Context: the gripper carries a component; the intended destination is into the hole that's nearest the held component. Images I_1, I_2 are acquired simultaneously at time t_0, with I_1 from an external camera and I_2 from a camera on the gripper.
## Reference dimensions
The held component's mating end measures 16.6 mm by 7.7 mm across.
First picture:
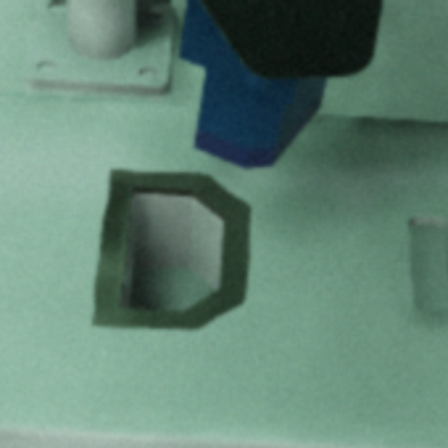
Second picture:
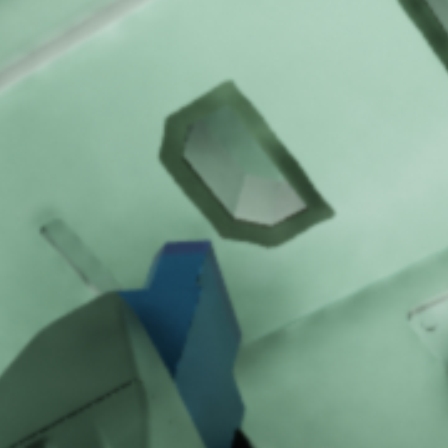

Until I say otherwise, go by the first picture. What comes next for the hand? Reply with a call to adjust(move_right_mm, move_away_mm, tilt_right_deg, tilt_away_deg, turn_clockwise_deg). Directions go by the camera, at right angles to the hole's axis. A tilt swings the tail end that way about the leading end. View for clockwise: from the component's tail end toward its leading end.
adjust(-8.4, -6.2, -6, -4, -21)
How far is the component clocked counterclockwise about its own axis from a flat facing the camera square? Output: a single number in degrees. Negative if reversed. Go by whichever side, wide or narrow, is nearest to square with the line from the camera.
-18
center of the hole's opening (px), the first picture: (174, 249)
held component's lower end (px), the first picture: (262, 121)
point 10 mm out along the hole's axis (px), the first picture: (176, 174)
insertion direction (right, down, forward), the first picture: [-0.06, 0.63, 0.77]
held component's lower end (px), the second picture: (197, 290)
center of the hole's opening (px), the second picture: (237, 173)
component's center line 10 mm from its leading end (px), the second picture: (178, 349)
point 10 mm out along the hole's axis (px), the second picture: (224, 217)
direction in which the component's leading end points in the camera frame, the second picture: [0.12, -0.60, 0.79]
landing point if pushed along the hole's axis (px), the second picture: (214, 234)
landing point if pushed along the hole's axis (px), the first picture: (256, 213)
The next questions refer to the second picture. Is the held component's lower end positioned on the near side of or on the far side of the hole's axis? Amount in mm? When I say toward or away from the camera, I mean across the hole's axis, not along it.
far side, 10.4 mm
